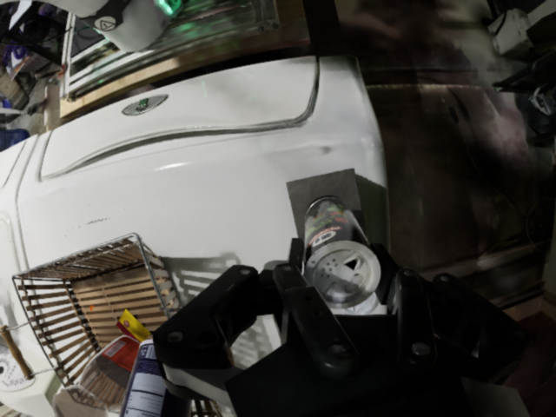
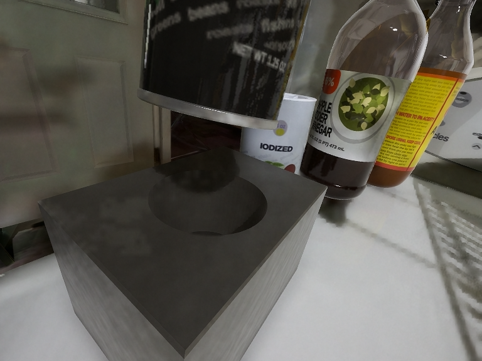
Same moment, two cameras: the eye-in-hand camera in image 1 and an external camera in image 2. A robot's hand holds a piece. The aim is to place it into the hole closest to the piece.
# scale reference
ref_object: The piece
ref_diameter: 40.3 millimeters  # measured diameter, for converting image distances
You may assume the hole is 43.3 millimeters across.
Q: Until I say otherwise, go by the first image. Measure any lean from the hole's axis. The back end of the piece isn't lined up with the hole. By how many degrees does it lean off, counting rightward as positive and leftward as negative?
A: +2°
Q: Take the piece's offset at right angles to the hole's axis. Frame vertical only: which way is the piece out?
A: Toward the top
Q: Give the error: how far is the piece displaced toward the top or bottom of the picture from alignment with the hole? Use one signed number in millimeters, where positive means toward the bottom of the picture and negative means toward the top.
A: -3.3 mm
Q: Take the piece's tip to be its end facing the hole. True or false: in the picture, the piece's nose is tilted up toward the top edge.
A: True
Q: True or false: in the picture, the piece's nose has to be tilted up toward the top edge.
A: False
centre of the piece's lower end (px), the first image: (329, 220)
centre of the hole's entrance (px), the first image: (328, 218)
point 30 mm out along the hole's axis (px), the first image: (329, 224)
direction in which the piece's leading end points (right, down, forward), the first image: [0.10, -0.27, 0.96]
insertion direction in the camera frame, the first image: [0.14, -0.12, 0.98]
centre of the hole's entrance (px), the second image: (210, 195)
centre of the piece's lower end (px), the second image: (210, 112)
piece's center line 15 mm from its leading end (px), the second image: (220, 57)
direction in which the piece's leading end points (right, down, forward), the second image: [-0.23, 0.91, 0.34]
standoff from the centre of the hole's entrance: 30.9 mm
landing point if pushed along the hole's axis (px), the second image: (203, 198)
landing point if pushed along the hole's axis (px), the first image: (327, 215)
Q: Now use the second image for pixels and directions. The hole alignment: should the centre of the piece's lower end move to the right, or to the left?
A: right
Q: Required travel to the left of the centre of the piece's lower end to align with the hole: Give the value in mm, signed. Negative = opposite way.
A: -2.3
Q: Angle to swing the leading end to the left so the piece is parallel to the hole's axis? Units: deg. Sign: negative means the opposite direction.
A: -6
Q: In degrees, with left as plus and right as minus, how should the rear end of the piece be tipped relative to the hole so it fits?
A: +6°
